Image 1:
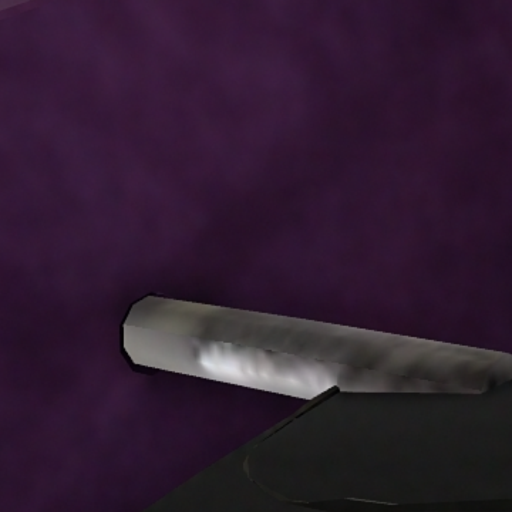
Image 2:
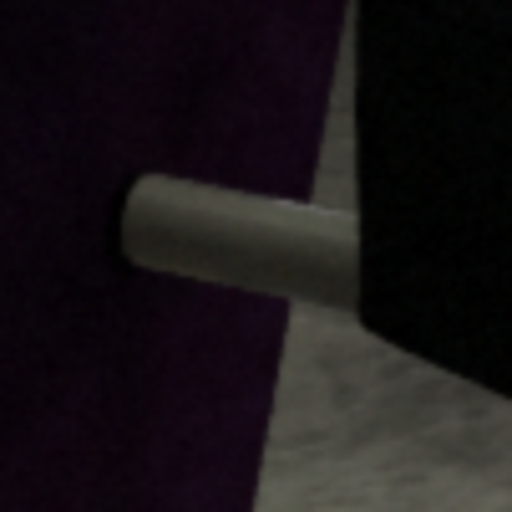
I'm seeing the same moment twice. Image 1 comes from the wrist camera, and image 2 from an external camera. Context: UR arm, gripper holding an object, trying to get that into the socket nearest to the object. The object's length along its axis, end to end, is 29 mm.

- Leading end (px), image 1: (149, 331)
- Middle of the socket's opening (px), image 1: (152, 333)
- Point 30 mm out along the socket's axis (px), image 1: (505, 406)
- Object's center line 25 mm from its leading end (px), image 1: (445, 389)
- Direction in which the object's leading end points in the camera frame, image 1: [-0.70, -0.07, 0.71]
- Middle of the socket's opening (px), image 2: (131, 226)
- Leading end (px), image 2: (144, 219)
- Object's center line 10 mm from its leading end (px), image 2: (312, 251)
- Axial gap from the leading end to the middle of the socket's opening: 0 mm
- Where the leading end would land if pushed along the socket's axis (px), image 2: (137, 218)
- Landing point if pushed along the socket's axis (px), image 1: (145, 330)
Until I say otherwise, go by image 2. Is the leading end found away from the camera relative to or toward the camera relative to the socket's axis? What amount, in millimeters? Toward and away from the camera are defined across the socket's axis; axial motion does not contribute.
Away, 1 mm
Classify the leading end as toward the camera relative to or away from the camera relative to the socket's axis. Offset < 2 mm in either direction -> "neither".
neither
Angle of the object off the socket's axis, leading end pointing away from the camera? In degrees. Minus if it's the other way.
2
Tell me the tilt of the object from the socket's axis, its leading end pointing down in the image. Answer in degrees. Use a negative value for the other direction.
-3
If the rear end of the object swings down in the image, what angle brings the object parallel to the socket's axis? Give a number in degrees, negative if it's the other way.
-3
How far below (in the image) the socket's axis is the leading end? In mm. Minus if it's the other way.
0
